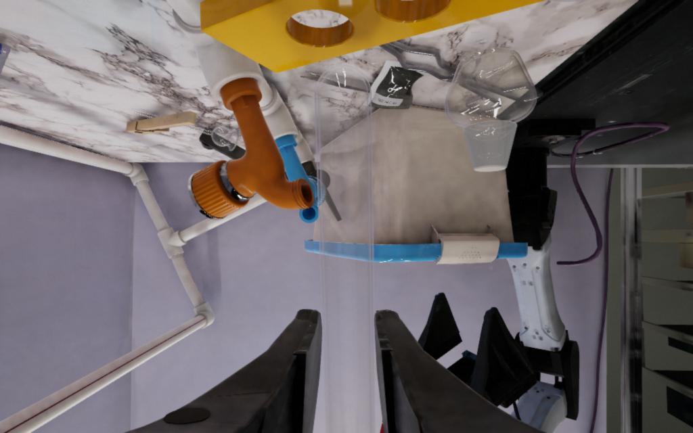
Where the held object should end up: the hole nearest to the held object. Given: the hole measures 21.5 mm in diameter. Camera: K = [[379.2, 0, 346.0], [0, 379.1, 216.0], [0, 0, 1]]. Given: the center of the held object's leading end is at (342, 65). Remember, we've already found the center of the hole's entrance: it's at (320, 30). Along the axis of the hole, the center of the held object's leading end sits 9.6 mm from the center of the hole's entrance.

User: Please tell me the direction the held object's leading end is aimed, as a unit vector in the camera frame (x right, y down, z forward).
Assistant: [-0.02, -0.99, -0.14]
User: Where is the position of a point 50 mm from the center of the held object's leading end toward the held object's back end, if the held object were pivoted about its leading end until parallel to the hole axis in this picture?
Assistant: (342, 212)
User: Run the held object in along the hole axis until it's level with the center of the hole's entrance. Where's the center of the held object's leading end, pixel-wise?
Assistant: (342, 37)
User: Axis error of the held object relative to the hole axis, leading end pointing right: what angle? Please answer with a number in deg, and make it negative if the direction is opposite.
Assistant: -2
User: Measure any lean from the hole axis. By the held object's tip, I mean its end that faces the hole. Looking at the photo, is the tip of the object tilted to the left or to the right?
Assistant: To the left.
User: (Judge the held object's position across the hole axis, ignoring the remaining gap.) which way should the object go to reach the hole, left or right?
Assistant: left
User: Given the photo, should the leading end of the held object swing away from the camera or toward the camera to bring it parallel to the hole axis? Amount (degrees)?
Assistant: Away, 11°
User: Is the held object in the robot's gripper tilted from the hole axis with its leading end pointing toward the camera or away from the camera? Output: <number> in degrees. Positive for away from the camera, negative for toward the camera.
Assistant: -11
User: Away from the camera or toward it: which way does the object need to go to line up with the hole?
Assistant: toward
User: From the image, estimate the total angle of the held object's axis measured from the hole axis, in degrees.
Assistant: 11°
